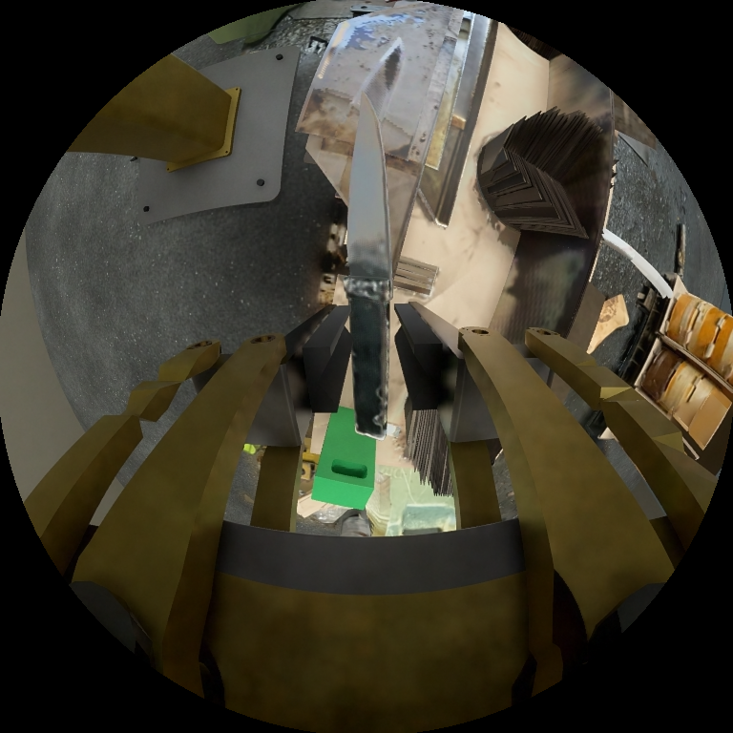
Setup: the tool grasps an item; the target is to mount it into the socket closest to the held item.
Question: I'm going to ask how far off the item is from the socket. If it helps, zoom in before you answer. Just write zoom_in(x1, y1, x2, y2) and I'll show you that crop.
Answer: zoom_in(270, 330, 460, 520)
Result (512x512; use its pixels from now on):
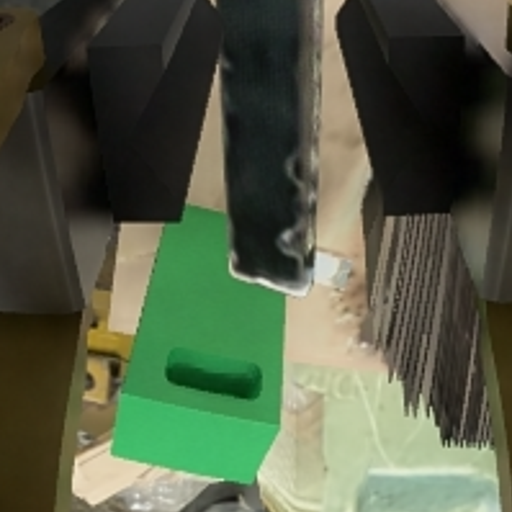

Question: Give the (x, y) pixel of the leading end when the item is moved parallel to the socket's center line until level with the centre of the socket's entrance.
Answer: [239, 368]

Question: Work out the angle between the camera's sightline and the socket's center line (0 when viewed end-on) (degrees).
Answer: 38

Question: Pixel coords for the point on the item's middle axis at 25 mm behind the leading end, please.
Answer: [270, 203]

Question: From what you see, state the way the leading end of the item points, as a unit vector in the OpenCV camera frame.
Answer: [0.02, 0.88, 0.47]

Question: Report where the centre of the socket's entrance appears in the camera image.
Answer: [214, 373]

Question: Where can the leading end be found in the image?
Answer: [272, 282]

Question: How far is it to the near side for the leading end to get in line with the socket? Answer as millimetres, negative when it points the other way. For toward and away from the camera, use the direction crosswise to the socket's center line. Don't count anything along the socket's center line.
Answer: 4.9

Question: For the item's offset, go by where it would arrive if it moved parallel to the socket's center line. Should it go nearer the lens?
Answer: Yes

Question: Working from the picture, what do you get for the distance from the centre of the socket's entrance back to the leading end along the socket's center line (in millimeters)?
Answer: 36.4

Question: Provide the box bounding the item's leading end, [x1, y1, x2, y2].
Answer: [231, 264, 312, 302]

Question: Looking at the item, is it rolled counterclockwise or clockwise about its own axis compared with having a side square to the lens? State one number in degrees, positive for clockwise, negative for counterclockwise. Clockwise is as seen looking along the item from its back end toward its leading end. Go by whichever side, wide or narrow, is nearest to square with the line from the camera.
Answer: 27

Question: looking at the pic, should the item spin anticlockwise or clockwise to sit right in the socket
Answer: anticlockwise

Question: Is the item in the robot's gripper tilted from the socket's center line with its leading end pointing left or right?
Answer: right

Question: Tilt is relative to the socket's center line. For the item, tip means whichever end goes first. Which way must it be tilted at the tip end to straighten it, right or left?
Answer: left
